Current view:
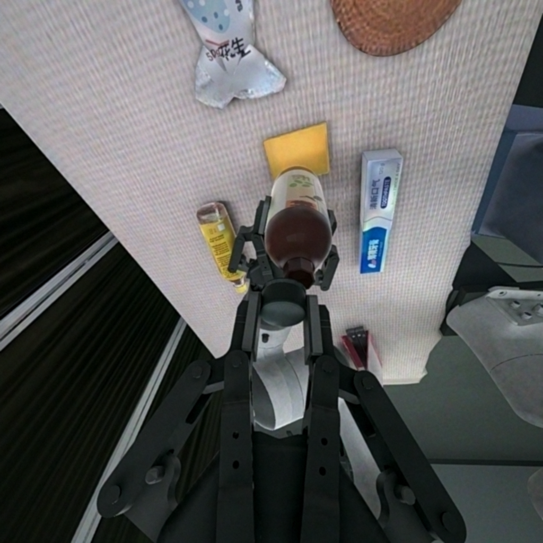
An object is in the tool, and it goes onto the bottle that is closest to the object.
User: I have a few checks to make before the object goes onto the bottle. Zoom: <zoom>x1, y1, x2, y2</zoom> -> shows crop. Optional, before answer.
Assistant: <zoom>260, 240, 360, 340</zoom>
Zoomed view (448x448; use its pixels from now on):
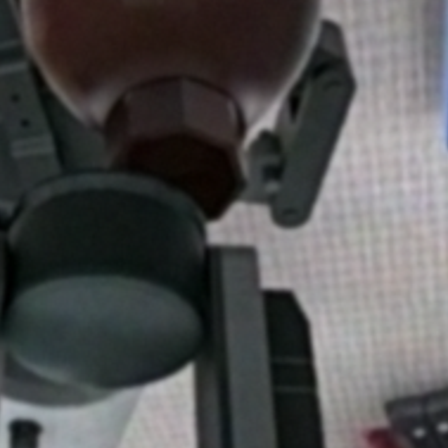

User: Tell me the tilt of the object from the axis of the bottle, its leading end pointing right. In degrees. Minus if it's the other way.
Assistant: 1

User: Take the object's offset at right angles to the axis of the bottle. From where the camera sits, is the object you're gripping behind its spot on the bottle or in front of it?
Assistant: In front

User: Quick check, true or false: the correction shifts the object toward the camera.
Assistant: False

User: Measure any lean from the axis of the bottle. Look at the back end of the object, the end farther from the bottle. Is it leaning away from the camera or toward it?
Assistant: Away

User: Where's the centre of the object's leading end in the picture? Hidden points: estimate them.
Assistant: (105, 235)

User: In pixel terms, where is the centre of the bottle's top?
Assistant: (175, 180)

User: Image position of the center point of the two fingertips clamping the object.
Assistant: (102, 310)

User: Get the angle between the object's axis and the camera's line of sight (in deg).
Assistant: 51

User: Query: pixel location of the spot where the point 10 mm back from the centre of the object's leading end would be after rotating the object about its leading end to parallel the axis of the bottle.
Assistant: (104, 287)

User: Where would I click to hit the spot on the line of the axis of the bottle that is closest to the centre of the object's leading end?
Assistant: (179, 267)

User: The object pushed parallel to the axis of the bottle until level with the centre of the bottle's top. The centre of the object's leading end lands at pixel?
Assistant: (108, 150)
